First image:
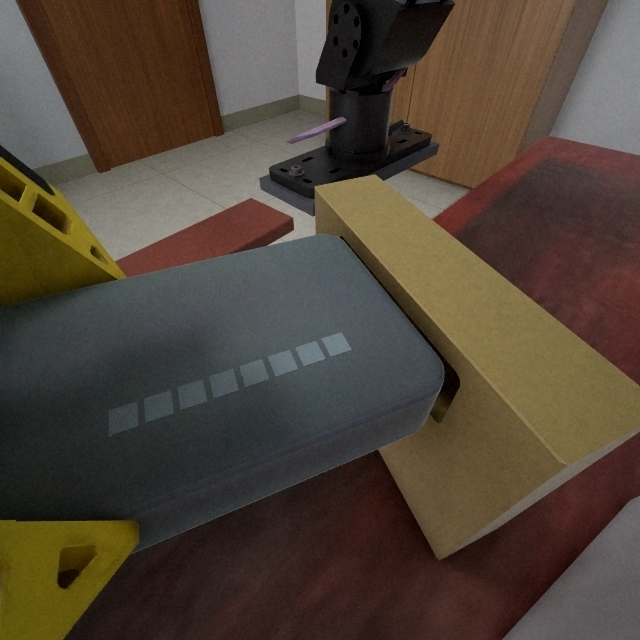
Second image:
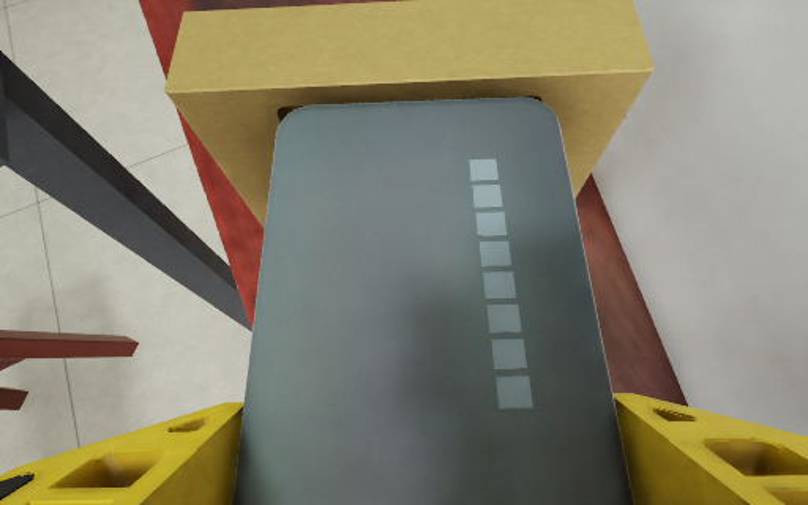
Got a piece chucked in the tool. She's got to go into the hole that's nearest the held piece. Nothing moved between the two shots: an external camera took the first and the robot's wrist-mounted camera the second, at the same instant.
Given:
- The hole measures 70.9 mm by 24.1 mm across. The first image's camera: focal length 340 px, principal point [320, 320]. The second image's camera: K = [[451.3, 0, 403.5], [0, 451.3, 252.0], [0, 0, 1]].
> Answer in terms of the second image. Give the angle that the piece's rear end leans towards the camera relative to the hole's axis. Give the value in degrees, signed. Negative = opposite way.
0
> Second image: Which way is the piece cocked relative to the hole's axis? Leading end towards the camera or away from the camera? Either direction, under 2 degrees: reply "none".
none
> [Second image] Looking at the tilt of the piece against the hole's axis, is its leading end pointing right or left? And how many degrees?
0 degrees
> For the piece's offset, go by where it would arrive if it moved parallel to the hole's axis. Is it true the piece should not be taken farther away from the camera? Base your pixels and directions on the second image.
No
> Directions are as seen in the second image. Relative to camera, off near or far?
Near
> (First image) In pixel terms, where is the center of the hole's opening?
[382, 317]
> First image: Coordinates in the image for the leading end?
[380, 313]
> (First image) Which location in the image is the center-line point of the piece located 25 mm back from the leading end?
[307, 336]
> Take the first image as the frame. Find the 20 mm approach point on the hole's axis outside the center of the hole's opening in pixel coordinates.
[327, 335]
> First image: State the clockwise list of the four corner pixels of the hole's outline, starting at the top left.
[339, 232], [463, 380], [438, 426], [337, 282]
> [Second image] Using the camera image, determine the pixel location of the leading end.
[416, 126]
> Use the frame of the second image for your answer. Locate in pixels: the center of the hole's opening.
[409, 130]
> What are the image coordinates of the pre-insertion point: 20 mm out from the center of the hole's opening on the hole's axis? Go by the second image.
[411, 191]
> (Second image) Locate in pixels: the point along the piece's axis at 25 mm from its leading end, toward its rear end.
[419, 206]
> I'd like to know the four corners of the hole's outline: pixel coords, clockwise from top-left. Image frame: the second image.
[273, 107], [545, 95], [525, 151], [297, 160]
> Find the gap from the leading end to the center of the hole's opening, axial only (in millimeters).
2.4
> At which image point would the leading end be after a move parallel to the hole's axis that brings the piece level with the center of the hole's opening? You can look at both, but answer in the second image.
[415, 119]
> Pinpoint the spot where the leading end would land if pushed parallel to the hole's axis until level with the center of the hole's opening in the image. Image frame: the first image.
[387, 311]
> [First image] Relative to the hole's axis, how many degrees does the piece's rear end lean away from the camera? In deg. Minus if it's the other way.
0
